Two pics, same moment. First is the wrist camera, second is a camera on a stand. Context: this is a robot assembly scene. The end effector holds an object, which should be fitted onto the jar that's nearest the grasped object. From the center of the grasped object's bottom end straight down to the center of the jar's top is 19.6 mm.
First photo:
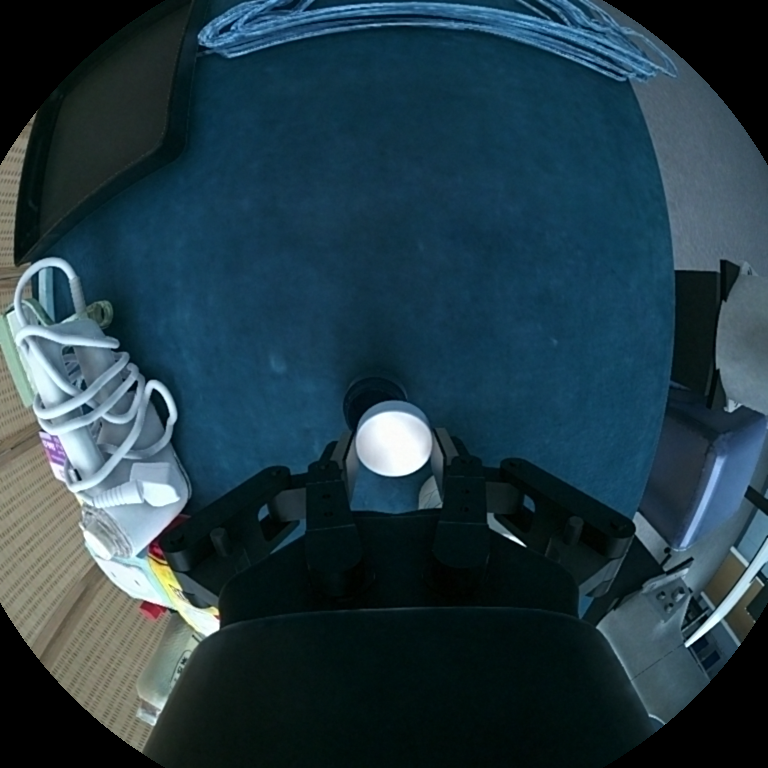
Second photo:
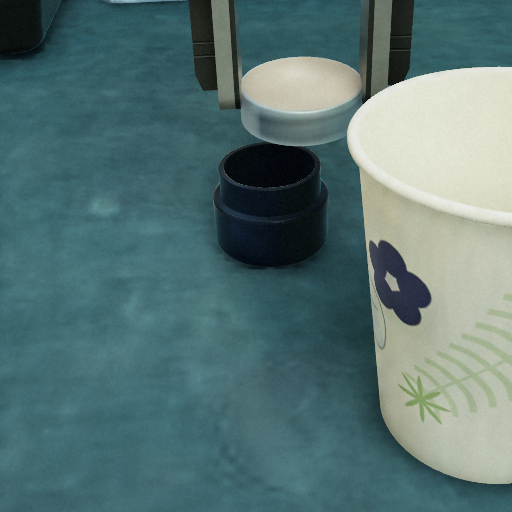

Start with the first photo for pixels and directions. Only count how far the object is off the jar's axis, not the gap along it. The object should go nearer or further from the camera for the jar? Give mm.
Nearer, 2.0 mm.

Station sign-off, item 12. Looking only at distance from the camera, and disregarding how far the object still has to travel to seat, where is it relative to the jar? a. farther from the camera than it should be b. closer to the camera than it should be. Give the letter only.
a

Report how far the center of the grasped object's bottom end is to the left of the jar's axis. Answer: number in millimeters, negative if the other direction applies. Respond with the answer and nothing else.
-11.6

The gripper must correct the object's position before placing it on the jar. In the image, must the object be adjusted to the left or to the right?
To the left

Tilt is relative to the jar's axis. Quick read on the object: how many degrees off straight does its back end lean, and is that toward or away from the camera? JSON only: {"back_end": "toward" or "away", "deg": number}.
{"back_end": "away", "deg": 3.8}

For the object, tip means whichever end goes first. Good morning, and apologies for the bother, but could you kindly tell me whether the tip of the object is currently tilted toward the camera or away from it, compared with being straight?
Toward
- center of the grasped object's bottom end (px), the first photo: (393, 434)
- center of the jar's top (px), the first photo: (374, 415)
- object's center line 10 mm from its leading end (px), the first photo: (394, 443)
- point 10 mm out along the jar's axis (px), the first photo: (373, 422)
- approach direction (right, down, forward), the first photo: [0.02, -0.29, 0.96]
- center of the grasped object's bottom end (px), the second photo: (301, 115)
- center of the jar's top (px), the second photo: (269, 164)
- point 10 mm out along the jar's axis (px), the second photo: (268, 138)
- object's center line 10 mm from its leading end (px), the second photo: (301, 88)
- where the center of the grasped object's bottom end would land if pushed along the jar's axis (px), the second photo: (301, 167)
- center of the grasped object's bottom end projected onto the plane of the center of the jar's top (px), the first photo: (393, 419)

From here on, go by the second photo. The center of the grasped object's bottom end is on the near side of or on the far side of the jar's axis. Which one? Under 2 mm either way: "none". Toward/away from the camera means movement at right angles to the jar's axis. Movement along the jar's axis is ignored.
near side

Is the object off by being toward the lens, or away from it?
Toward the lens, 3.0 mm.

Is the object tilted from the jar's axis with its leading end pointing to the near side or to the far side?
far side

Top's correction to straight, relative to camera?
3.9° away from the camera.
